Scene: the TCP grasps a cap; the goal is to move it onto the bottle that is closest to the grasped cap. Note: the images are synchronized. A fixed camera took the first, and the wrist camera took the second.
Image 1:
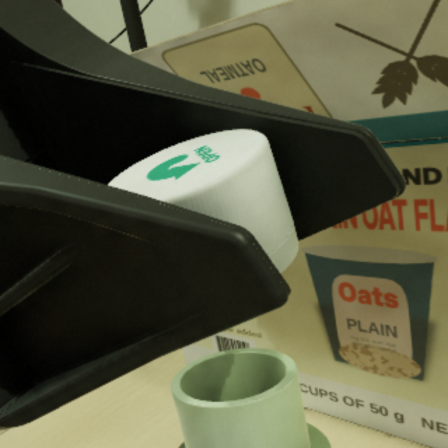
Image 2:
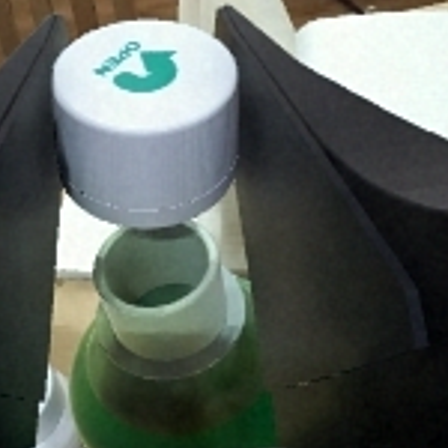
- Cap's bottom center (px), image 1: (210, 267)
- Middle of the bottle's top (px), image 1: (231, 374)
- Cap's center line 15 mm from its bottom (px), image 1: (187, 194)
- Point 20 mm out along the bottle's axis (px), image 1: (212, 286)
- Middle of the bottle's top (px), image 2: (154, 262)
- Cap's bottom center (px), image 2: (147, 161)
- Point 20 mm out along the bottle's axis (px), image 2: (136, 198)
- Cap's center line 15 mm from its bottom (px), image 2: (145, 95)
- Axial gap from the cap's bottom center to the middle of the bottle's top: 25.4 mm
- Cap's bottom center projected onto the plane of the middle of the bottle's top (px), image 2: (169, 246)
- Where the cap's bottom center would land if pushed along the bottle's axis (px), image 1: (235, 384)
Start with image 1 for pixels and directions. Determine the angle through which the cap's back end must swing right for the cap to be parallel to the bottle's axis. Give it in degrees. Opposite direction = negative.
5
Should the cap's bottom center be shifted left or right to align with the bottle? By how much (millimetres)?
0.4 mm left
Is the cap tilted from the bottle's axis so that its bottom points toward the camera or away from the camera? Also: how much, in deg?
7° away
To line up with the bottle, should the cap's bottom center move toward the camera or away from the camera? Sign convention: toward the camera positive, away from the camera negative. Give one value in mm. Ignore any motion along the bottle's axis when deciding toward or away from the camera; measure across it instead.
-4.5
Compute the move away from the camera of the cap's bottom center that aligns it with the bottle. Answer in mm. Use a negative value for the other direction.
4.5
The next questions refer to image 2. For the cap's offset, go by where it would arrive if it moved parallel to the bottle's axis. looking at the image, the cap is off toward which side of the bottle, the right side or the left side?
the right side
